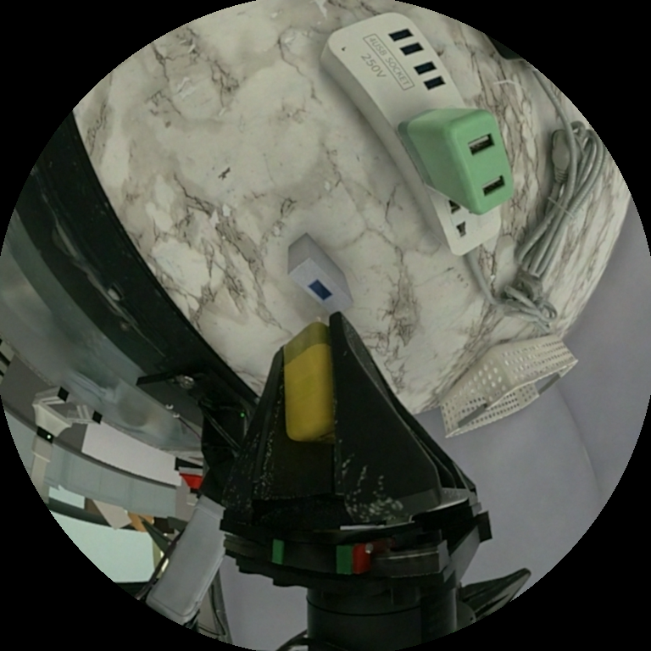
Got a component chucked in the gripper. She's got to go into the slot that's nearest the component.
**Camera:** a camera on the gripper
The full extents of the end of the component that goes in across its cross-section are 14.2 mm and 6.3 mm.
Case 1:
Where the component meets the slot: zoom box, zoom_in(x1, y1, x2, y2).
zoom_in(250, 270, 370, 390)
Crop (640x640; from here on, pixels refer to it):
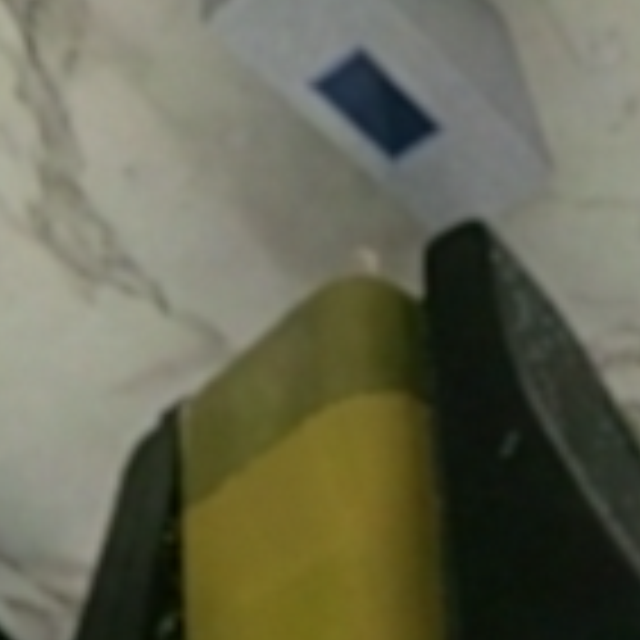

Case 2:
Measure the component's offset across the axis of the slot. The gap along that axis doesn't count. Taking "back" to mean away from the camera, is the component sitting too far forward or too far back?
too far back

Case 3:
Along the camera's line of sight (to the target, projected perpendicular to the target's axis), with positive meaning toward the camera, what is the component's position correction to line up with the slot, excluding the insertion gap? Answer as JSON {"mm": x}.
{"mm": 1.8}

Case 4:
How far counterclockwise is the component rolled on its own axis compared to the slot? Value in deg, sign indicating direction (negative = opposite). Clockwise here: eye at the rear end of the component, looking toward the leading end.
+10

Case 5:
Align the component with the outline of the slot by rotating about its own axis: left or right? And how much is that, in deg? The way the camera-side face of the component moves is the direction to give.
Right, 10°

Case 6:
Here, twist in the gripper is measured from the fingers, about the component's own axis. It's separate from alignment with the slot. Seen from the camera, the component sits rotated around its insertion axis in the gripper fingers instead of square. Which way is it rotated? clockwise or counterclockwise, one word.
counterclockwise

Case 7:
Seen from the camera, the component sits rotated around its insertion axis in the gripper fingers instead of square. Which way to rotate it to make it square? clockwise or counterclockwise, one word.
clockwise
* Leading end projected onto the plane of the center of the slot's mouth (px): [373, 120]
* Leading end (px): [400, 283]
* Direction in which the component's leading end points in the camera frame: [-0.12, -0.74, 0.66]
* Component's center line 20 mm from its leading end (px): [426, 444]
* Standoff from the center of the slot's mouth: 26.7 mm

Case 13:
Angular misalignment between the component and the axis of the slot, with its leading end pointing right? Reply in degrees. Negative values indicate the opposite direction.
0

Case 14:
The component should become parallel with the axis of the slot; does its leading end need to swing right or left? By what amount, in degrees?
0°

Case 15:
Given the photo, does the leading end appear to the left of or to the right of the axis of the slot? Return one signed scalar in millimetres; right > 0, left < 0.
-0.7
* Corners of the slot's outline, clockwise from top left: [310, 85], [361, 49], [441, 128], [392, 160]
